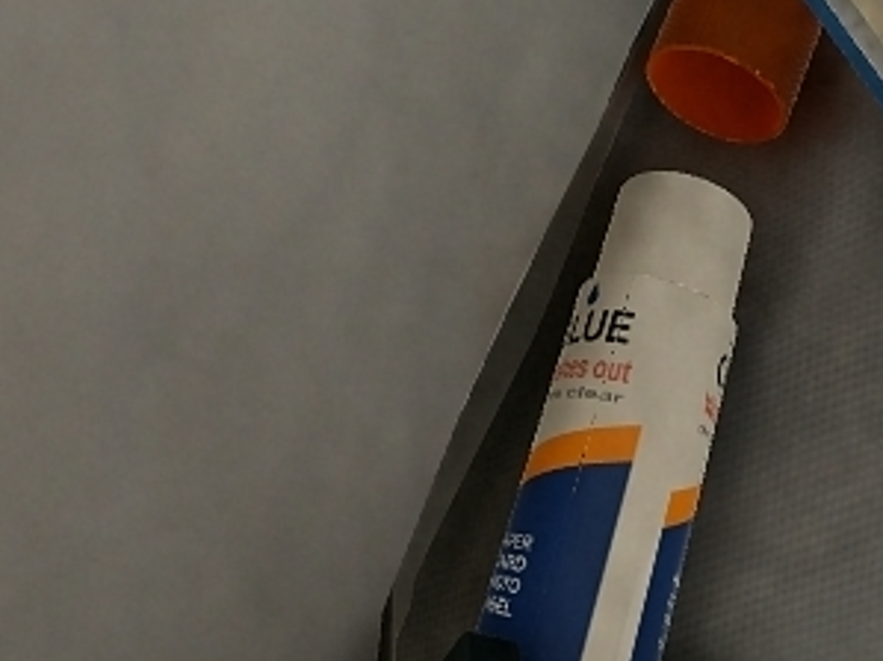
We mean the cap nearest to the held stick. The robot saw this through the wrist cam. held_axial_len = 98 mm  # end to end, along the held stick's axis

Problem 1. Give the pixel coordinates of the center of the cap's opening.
(715, 98)
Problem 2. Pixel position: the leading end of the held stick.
(685, 214)
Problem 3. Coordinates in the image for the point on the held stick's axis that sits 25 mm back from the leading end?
(650, 345)
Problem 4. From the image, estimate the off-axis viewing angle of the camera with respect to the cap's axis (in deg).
60°
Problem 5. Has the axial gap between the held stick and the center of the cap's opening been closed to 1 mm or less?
No
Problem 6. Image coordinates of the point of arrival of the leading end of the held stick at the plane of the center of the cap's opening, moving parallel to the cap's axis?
(730, 101)
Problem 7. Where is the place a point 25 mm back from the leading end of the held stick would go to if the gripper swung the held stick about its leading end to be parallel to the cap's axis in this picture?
(632, 346)
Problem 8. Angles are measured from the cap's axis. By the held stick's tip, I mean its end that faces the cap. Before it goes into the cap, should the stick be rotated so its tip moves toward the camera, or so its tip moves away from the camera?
It should be rotated so its tip moves toward the camera.
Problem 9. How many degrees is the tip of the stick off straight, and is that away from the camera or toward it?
9°, away from the camera
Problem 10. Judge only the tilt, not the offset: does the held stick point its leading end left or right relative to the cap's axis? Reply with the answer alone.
Left
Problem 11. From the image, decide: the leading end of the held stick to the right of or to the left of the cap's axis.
Right
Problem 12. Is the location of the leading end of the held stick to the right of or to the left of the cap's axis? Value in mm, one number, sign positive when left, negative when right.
-2.6
